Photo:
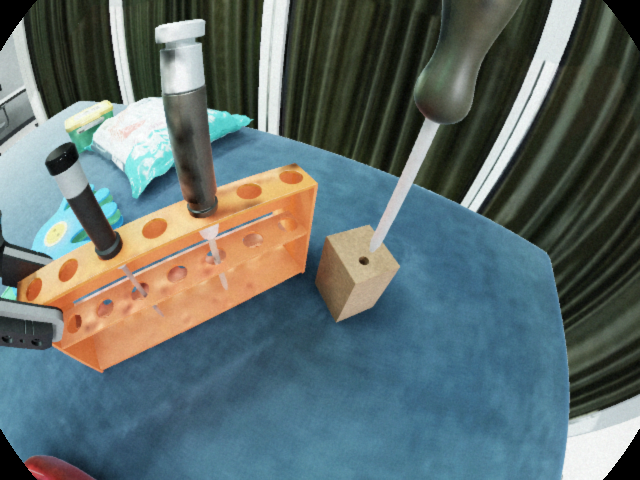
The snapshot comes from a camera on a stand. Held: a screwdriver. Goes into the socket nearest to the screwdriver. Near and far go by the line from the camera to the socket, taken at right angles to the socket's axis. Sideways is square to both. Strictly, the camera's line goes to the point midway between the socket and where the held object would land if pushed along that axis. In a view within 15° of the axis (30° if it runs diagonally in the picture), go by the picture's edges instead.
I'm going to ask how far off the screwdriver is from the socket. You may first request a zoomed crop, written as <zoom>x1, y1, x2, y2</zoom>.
<zoom>330, 200, 430, 300</zoom>
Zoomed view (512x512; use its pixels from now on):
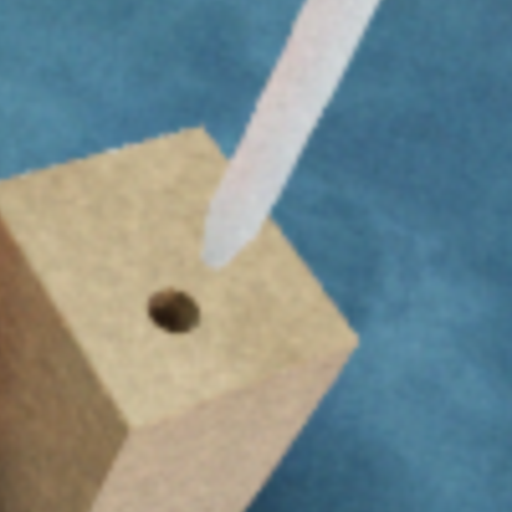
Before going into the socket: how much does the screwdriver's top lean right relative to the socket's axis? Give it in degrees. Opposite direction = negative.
1
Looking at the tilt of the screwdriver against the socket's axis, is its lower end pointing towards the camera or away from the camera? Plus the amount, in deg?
Towards, 1 deg
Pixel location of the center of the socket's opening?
(173, 311)
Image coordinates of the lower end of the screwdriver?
(213, 259)
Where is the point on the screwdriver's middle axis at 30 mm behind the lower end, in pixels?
(316, 53)
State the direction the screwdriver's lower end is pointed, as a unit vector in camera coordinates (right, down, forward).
[-0.17, 0.65, 0.74]
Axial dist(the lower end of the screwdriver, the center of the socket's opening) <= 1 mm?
No
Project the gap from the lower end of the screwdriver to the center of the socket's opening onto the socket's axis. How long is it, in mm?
10.1 mm
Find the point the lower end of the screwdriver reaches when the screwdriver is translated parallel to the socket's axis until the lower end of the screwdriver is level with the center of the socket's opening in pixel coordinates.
(186, 313)
